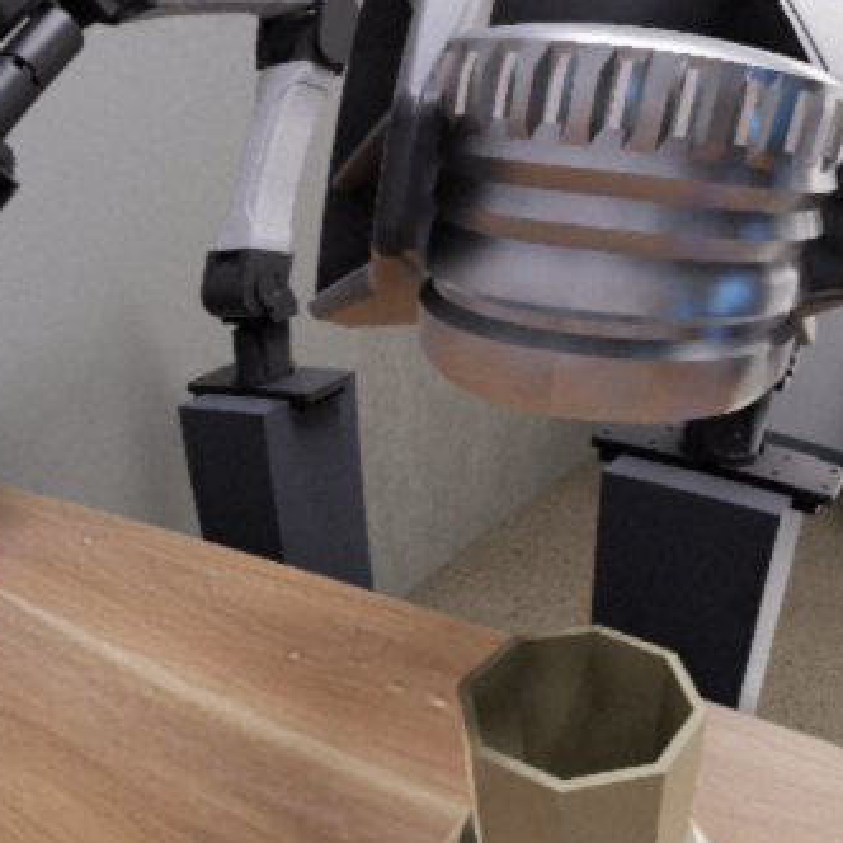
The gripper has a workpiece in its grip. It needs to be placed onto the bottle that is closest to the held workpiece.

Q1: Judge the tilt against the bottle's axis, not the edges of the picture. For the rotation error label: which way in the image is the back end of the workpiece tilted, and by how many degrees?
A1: Right, 1.7°

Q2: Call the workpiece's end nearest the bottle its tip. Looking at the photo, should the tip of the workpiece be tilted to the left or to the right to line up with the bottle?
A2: To the right.

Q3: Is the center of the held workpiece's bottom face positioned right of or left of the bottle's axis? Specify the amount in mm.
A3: left, 0.4 mm

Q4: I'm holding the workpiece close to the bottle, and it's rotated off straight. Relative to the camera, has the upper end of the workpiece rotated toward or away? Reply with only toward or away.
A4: toward

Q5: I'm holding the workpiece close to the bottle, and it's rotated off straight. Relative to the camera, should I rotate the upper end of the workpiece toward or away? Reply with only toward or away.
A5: away

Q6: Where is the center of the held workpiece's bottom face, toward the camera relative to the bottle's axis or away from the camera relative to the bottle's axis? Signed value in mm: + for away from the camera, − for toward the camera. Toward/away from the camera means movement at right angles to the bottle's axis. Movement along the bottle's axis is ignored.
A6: 7.2
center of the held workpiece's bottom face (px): (602,347)
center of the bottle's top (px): (580,696)
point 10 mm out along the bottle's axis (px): (583,621)
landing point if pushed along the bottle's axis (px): (578,656)
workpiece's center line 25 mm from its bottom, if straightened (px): (642,83)
